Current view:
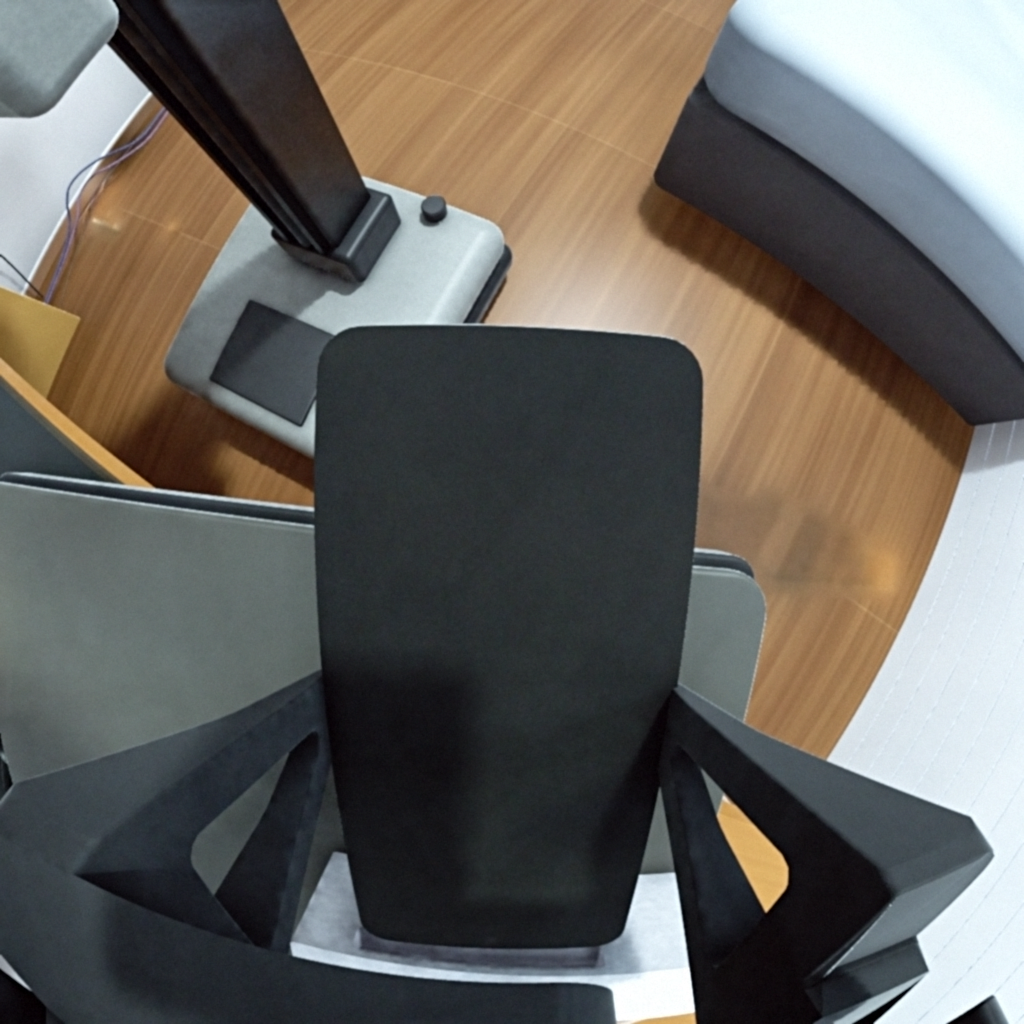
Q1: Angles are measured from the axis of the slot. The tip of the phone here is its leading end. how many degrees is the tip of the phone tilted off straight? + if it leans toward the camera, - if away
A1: -5°

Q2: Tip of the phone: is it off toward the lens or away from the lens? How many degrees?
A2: Away from the lens, 5°

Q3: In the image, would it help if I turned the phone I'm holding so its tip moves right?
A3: No

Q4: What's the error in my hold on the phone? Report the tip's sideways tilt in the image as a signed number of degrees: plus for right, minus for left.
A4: 3°

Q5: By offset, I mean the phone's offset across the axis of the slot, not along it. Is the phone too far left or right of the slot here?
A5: right
